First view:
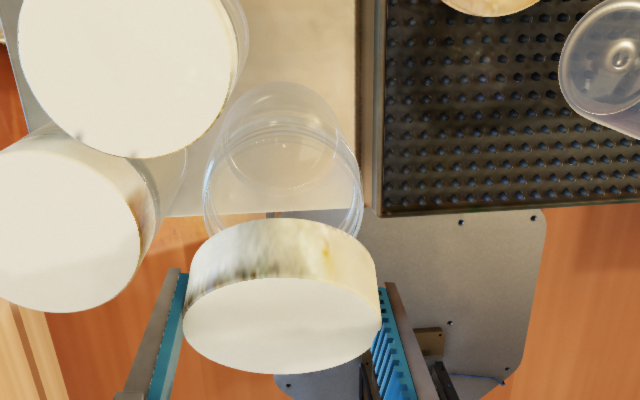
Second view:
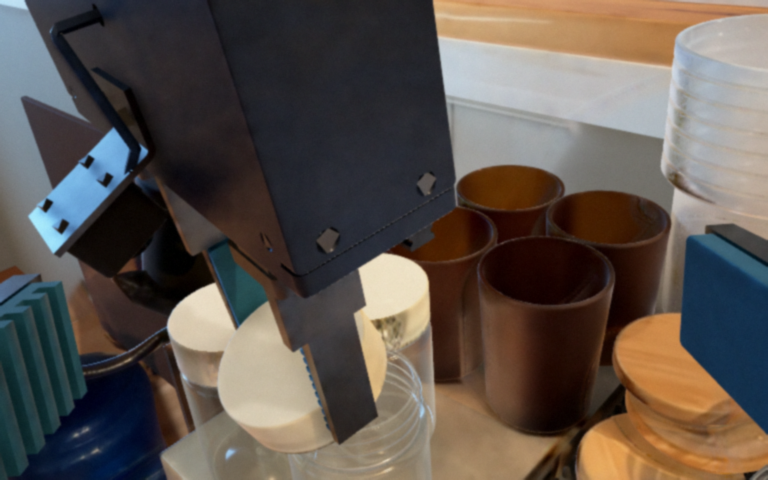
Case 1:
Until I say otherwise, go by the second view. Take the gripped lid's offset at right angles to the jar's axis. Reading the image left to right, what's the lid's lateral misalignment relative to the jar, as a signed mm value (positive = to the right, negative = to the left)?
-14 mm
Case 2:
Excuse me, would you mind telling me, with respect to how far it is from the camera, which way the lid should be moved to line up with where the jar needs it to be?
Farther from the camera
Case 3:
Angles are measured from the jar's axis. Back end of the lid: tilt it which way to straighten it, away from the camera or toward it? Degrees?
Away from the camera, 12°
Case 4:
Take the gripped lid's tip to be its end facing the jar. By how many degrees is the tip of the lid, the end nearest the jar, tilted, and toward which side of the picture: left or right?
21° to the right
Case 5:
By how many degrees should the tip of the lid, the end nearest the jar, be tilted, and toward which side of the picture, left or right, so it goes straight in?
21° to the left
